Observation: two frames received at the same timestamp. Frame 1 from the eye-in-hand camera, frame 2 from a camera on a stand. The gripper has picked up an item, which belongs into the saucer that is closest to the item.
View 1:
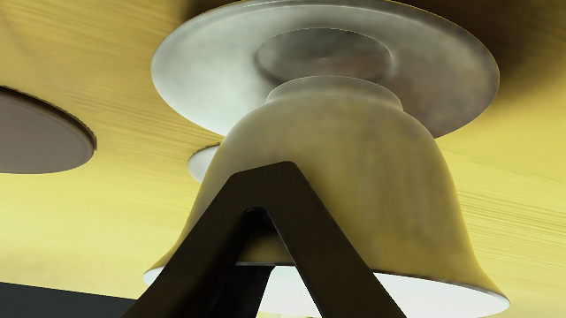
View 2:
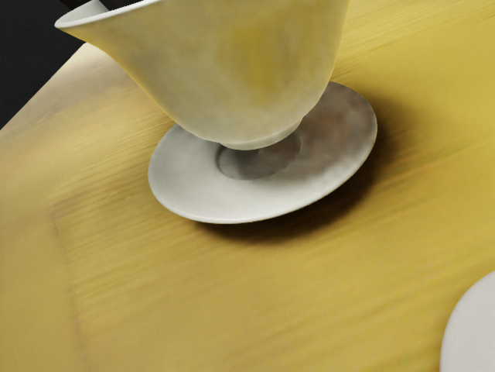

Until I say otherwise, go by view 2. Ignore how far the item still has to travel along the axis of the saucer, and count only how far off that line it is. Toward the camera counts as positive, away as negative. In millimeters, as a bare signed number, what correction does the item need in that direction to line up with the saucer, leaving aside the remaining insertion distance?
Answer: 1.4
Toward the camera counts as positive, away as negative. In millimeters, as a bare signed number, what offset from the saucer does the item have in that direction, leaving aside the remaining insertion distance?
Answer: -1.4
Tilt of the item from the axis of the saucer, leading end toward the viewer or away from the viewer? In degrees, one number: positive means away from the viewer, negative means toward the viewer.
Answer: 1
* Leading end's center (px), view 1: (333, 104)
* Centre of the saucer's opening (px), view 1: (322, 94)
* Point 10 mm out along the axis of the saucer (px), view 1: (320, 128)
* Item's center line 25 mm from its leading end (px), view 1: (328, 193)
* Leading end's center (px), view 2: (257, 121)
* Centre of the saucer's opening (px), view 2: (253, 130)
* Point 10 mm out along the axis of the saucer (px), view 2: (246, 109)
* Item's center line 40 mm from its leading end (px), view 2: (226, 8)
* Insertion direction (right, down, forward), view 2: [0.26, 0.69, 0.67]
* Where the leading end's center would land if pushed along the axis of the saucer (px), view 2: (259, 127)
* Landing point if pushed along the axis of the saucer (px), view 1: (334, 95)
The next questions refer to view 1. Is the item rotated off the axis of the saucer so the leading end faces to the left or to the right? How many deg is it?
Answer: Right, 1 degree
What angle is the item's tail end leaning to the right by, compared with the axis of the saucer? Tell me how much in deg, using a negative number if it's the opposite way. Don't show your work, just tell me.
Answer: -1
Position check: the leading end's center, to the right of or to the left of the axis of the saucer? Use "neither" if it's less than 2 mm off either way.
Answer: Right
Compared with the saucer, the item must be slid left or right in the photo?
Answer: Left
